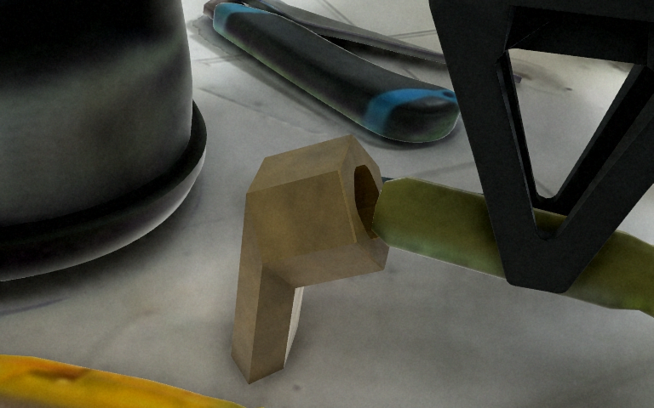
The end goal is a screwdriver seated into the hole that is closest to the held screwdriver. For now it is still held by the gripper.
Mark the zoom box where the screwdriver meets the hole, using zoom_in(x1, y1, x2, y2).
zoom_in(330, 90, 510, 270)
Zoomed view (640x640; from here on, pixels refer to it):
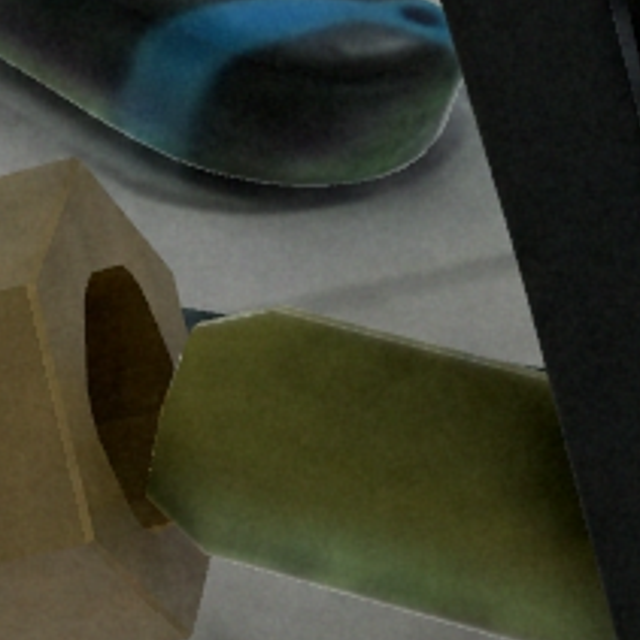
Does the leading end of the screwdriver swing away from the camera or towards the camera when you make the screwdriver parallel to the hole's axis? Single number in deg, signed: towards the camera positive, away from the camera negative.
-12
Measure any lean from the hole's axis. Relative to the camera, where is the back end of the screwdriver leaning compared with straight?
Away from the camera
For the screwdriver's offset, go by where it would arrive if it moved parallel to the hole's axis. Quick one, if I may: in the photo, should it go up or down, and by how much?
Up, 1.1 mm
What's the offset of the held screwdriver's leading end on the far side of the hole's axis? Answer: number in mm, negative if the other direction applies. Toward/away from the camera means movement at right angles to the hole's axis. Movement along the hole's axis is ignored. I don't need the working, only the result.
-3.5
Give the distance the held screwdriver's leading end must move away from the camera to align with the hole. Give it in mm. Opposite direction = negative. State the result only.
3.5
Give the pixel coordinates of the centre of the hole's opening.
(136, 396)
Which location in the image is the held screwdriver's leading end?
(161, 405)
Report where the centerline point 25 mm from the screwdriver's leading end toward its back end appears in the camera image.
(491, 496)
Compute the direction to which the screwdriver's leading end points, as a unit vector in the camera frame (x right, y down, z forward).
[-0.95, -0.27, 0.15]
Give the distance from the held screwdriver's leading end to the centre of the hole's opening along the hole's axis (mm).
2.9 mm
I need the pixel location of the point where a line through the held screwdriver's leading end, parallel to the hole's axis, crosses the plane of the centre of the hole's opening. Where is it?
(125, 413)
